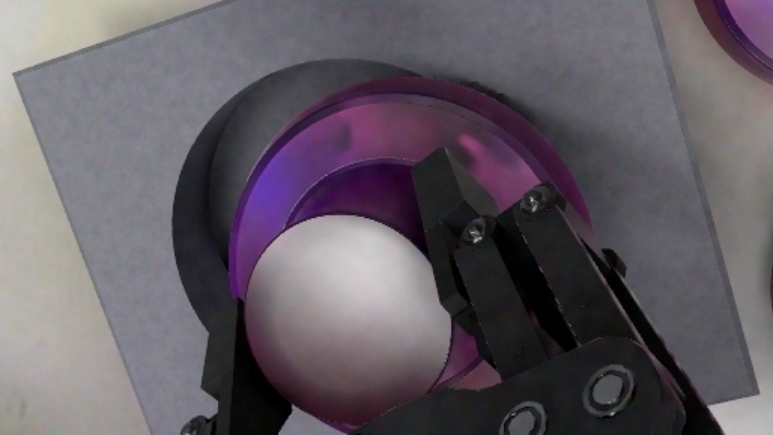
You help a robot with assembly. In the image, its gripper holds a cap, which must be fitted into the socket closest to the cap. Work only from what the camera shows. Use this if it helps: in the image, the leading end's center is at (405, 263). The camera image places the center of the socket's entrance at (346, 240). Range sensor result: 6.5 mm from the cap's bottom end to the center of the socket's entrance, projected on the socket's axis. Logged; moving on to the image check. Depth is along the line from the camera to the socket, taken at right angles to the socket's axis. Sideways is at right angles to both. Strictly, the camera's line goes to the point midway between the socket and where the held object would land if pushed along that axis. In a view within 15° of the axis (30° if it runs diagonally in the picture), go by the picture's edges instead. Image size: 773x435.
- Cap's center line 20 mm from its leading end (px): (383, 284)
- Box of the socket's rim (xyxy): [172, 58, 530, 408]
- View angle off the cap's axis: 17°
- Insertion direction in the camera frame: [0.15, -0.21, 0.97]
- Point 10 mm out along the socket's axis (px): (338, 253)
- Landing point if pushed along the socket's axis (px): (408, 254)
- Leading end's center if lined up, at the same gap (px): (341, 249)
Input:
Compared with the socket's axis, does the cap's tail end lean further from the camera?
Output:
No
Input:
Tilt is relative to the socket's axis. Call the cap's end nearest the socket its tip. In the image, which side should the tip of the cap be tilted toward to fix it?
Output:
Left
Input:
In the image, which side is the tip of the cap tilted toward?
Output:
Right
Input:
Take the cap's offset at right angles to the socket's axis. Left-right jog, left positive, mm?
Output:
13.9 mm
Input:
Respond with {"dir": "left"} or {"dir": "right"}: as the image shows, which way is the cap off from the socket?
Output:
{"dir": "right"}
